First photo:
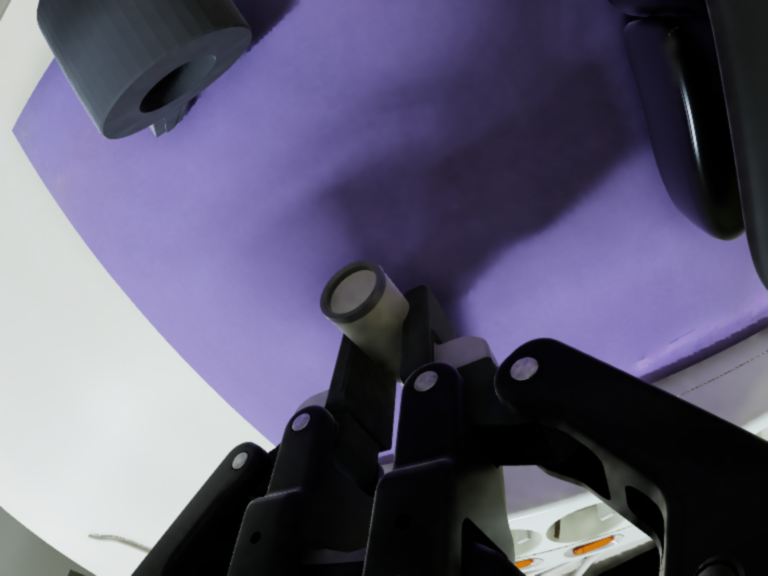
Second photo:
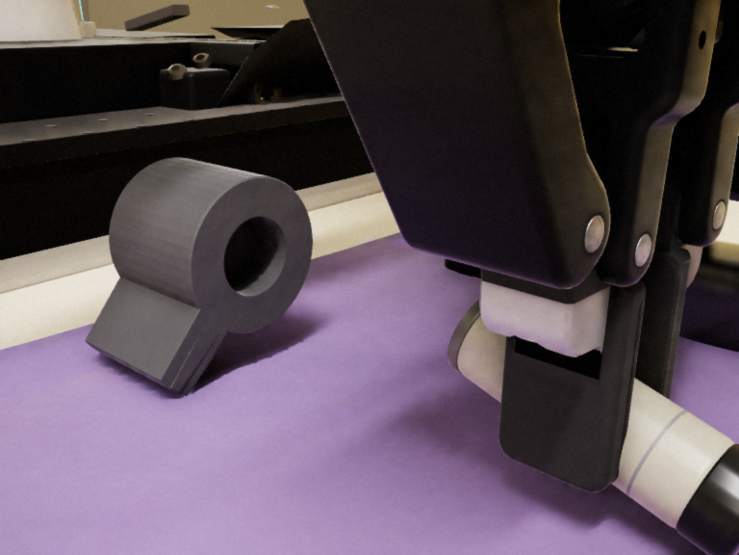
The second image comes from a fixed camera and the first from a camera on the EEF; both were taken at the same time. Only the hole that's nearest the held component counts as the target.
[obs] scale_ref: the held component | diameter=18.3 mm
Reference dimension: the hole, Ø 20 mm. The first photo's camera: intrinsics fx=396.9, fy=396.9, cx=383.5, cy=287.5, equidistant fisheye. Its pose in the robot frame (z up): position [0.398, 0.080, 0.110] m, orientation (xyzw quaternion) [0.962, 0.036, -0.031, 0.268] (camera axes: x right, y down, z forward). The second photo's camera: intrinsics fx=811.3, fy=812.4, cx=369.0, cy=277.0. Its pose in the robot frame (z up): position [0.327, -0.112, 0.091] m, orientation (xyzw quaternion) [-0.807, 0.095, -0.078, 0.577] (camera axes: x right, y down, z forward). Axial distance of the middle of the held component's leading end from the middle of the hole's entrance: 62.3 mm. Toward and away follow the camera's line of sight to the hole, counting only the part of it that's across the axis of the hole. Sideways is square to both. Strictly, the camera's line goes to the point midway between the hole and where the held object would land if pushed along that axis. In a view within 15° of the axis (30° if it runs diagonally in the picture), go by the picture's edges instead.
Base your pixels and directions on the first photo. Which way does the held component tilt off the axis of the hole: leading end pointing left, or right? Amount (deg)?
6° left

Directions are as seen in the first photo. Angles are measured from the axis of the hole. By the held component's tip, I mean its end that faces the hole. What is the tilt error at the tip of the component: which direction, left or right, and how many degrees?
Left, 6°

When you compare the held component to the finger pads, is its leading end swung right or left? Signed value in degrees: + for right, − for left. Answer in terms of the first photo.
+1

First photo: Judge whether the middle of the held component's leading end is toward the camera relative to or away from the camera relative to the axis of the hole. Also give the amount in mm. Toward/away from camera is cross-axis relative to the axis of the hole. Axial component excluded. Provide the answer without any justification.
0.4 mm away

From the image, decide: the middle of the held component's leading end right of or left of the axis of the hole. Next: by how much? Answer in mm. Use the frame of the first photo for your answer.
5.4 mm right

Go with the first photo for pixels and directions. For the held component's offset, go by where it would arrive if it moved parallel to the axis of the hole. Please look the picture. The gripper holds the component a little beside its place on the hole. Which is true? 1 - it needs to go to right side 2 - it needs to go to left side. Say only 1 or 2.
2

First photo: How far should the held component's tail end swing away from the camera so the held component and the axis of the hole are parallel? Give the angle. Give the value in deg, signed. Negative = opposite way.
-15

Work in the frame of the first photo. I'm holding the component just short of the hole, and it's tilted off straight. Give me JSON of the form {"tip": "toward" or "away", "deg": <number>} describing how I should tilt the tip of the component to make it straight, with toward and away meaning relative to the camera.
{"tip": "away", "deg": 15}
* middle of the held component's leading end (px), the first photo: (349, 287)
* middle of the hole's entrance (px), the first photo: (177, 84)
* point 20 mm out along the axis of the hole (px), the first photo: (225, 154)
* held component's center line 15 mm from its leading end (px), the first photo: (379, 320)
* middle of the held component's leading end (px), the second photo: (475, 329)
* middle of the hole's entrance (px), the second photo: (256, 256)
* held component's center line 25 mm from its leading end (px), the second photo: (578, 399)
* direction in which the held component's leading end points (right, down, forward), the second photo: [-0.69, -0.49, 0.53]
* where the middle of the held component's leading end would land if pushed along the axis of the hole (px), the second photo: (270, 263)
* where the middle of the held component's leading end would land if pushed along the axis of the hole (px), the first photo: (198, 70)
